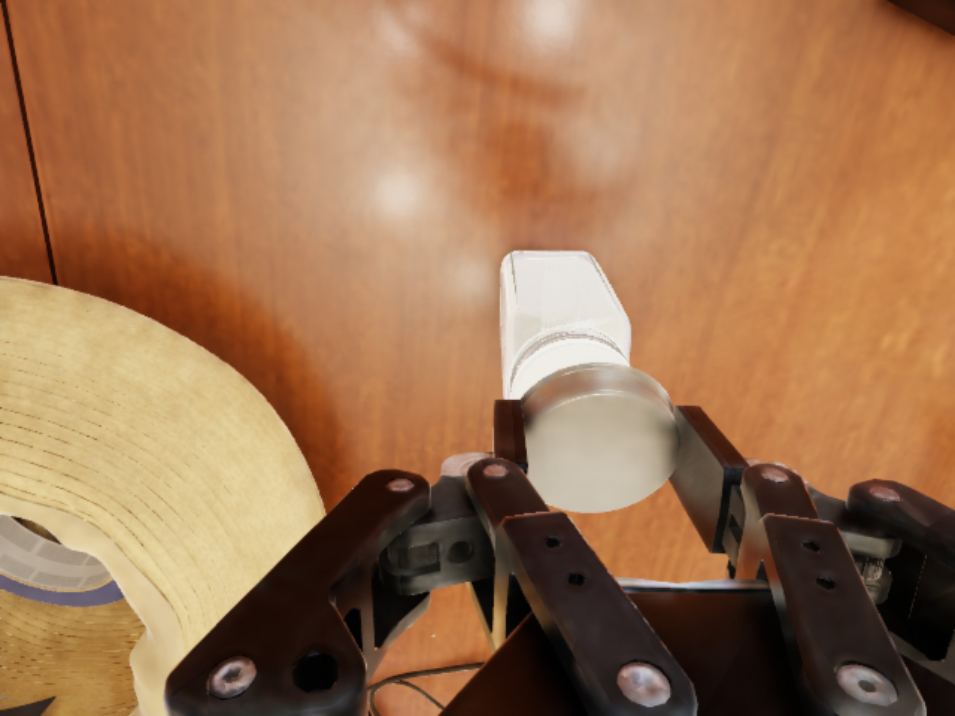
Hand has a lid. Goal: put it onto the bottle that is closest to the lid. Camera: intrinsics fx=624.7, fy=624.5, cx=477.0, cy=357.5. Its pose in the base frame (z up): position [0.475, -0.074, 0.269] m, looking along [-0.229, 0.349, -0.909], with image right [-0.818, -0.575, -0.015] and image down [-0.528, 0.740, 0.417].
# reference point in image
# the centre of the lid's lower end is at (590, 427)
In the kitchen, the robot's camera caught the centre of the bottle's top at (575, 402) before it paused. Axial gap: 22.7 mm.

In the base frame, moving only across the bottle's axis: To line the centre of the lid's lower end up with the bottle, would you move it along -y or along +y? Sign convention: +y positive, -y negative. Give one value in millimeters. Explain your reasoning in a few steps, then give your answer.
Move right ≈ -2.3 mm, along [-0.61, -0.79, 0.00]
Move farther from the camera ≈ 4.3 mm, along [-0.79, 0.61, 0.00]
y: -2.3 × -0.79 + 4.3 × 0.61 = 4.4 mm
Final answer: 4.4

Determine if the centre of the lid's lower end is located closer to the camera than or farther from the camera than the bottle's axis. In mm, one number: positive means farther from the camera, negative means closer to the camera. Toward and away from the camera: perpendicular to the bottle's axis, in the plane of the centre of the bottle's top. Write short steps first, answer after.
Leading end at (590, 427), bottle at (575, 402)
Gap along the axis ≈ 22.7 mm
Pushed straight on, it lands at (579, 389)
Its miss has a component of 12.1 px closer to the camera
Scale that way ≈ 2.84 px/mm
Offset = 12.1 / 2.84 = 4.3 mm
Final answer: -4.3

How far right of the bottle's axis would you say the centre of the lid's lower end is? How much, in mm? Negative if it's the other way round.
2.3

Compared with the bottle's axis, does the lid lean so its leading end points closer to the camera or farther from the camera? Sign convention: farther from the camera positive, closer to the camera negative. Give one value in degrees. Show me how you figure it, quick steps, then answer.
If it were straight, the lid would be seen about 32° from end-on
It's seen about 42° from end-on
Its rear end leans 42 - 32 = 10° farther from the camera, so its leading end points closer to the camera
Final answer: -10

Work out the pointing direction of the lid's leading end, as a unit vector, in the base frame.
[0.11, -0.13, -0.99]

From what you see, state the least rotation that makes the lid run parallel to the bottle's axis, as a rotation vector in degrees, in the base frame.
[8, 6, 0]
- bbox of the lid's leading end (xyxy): [508, 360, 673, 485]
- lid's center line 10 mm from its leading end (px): (596, 452)
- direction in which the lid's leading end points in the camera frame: [0.00, -0.56, 0.83]
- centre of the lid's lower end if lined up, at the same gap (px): (585, 442)
